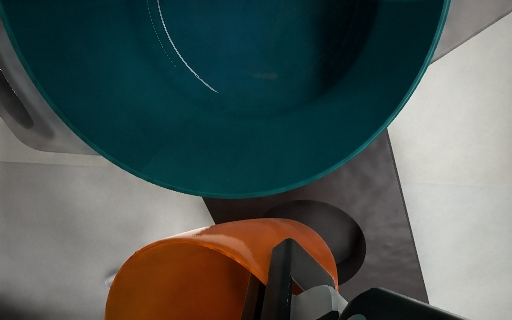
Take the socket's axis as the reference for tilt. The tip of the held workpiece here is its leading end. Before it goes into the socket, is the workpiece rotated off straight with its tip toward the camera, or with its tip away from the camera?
It's rotated with its tip away from the camera.
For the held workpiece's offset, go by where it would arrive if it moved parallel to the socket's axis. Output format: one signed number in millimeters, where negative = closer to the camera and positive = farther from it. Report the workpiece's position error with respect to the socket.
4.1
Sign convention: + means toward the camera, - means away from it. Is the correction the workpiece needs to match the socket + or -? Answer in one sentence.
The correction is +.
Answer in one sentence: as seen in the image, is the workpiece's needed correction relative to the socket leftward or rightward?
Its needed correction is rightward.
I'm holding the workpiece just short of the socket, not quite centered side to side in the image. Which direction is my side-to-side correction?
Rightward.
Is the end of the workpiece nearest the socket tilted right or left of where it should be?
right
